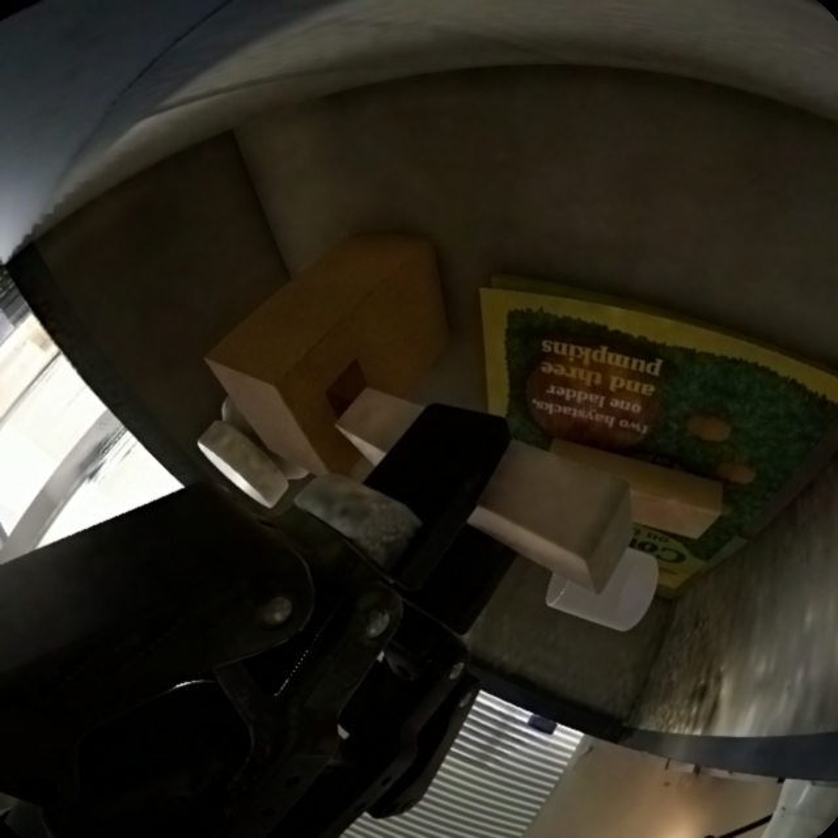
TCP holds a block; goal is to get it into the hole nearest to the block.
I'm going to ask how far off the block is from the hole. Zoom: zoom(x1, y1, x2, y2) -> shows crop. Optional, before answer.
zoom(180, 160, 600, 580)
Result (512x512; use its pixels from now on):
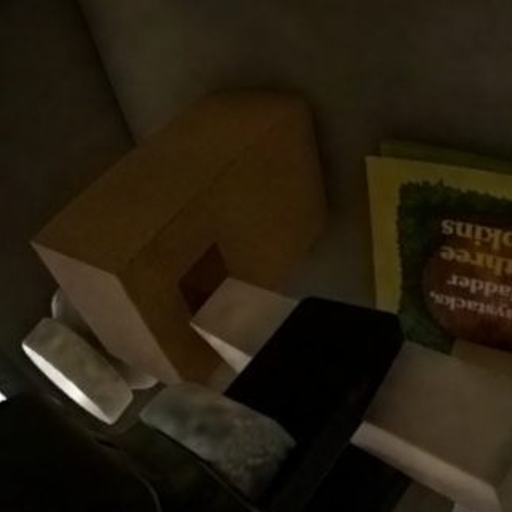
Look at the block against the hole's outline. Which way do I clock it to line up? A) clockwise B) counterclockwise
A
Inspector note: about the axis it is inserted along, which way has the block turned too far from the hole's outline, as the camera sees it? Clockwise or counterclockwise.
counterclockwise
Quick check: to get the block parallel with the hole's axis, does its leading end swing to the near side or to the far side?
near side
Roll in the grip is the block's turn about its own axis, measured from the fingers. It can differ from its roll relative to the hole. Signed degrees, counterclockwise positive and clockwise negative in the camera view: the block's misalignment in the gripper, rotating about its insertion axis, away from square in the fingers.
6°
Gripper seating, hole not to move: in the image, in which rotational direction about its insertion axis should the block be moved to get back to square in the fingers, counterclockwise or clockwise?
Clockwise
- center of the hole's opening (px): (212, 295)
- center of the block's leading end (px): (235, 329)
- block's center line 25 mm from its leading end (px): (302, 362)
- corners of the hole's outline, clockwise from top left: (215, 240), (241, 306), (209, 347), (176, 283)
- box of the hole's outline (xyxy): [176, 240, 241, 347]
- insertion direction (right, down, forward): [-0.84, -0.30, 0.45]
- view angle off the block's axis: 39°
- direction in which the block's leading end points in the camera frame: [-0.65, -0.26, 0.71]
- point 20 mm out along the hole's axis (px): (275, 319)
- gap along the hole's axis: 11 mm
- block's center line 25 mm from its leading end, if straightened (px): (323, 363)
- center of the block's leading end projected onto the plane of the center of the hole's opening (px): (203, 316)
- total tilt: 19°
